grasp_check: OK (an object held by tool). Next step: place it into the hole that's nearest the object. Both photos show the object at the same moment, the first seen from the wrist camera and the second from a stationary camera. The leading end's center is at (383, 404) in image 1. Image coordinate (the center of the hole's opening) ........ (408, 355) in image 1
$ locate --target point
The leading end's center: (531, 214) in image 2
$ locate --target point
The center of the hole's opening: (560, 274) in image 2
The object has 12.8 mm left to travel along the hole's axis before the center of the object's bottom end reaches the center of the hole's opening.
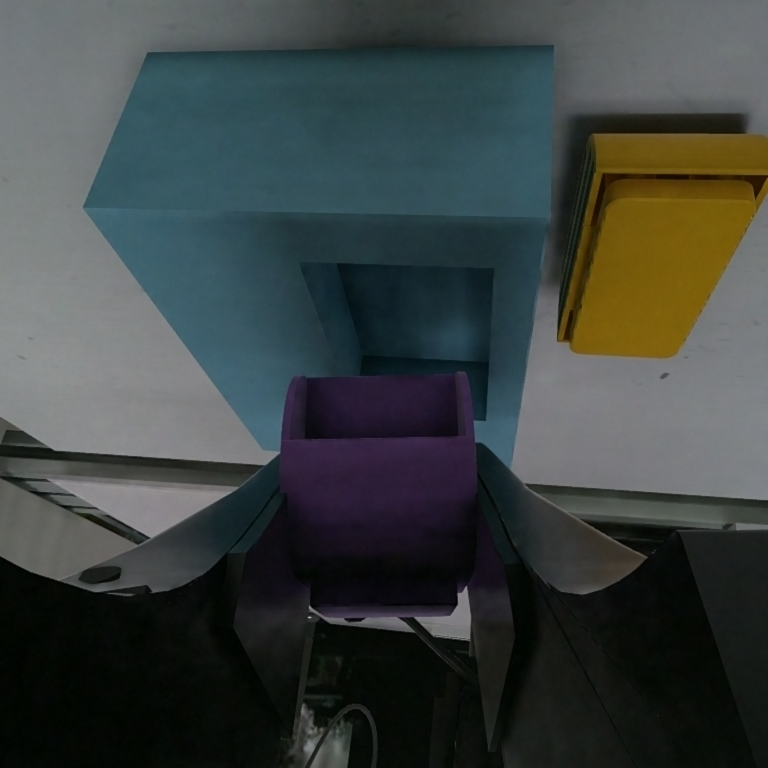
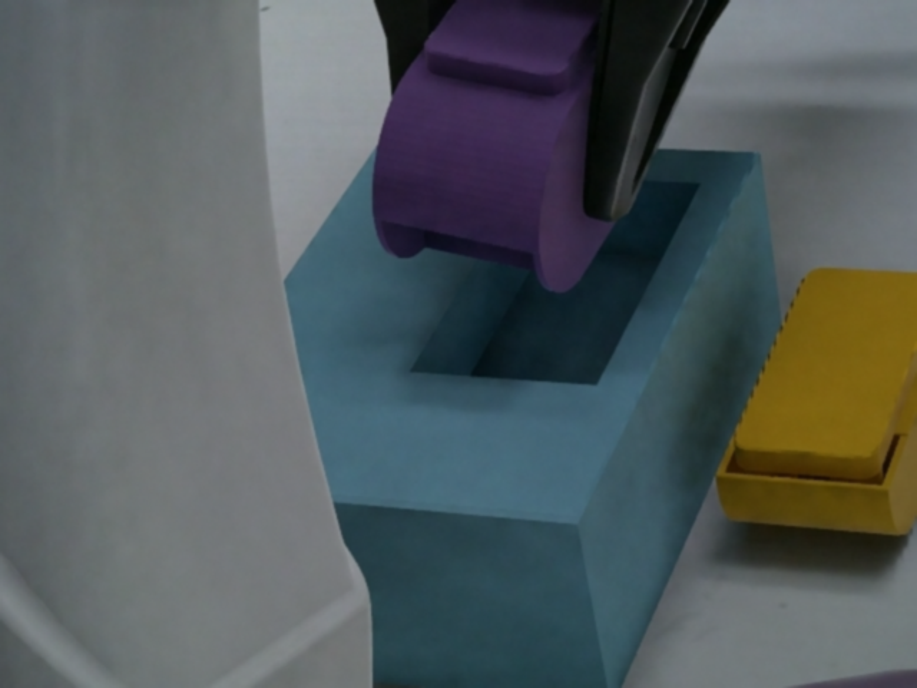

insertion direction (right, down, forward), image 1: [0.13, -0.89, 0.44]
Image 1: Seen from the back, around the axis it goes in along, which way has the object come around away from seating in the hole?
Clockwise
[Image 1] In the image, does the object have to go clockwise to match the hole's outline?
No.
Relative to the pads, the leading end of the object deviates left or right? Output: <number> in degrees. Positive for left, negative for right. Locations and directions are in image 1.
-0.1
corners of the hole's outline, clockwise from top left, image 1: (298, 261), (493, 268), (486, 421), (353, 412)
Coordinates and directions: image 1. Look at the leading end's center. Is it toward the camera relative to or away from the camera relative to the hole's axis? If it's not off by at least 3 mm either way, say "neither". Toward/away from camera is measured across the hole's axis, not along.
neither
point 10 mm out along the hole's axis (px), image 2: (552, 229)
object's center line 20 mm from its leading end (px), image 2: (525, 126)
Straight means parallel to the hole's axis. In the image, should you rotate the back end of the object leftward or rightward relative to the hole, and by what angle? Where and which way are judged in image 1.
Leftward, 7.8°
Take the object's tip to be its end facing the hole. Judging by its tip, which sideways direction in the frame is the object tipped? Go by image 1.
Left
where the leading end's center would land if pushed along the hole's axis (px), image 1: (391, 353)
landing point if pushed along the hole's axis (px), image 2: (541, 271)
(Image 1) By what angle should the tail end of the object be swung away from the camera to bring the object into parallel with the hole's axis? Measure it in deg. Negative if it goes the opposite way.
-2.8
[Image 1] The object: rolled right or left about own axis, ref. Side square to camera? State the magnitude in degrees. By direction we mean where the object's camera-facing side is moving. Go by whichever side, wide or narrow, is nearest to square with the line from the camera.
2.1° left
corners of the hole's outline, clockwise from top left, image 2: (527, 175), (700, 183), (596, 385), (409, 371)
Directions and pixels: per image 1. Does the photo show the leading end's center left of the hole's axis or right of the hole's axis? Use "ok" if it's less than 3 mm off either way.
left
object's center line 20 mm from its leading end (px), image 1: (384, 494)
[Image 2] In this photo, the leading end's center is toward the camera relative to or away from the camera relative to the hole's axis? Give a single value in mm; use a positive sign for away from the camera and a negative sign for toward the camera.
+2
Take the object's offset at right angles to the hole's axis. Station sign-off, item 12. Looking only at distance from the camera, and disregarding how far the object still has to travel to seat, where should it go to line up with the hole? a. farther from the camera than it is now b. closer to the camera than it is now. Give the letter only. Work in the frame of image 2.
b
